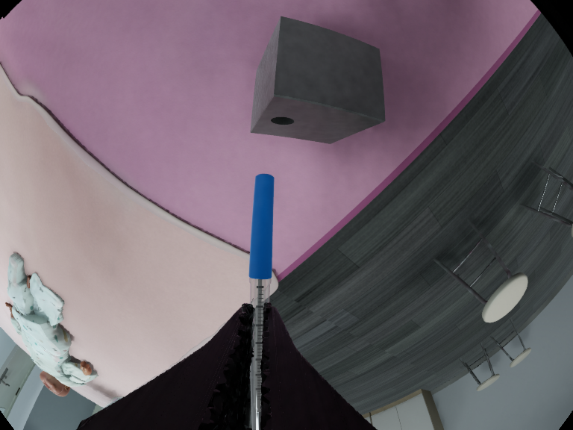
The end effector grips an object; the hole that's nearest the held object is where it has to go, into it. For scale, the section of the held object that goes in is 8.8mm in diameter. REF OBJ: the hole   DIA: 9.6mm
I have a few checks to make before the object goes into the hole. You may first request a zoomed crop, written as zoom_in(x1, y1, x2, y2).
zoom_in(160, 60, 380, 280)
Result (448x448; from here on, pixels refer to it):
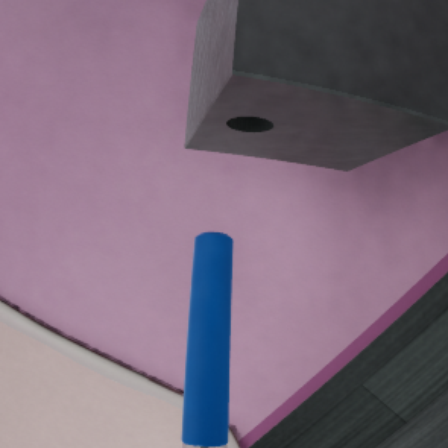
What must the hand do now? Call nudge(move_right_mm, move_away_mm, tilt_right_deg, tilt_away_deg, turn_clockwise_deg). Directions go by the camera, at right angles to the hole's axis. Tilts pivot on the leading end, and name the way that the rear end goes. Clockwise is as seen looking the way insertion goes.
nudge(5.8, -1.9, 0, 9, 0)
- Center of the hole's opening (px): [250, 124]
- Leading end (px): [214, 235]
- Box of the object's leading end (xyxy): [194, 230, 233, 240]
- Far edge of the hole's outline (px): [248, 132]
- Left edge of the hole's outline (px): [226, 123]
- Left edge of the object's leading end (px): [194, 234]
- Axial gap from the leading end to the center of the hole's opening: 23 mm
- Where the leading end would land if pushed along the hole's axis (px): [221, 126]
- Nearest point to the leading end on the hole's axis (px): [243, 236]
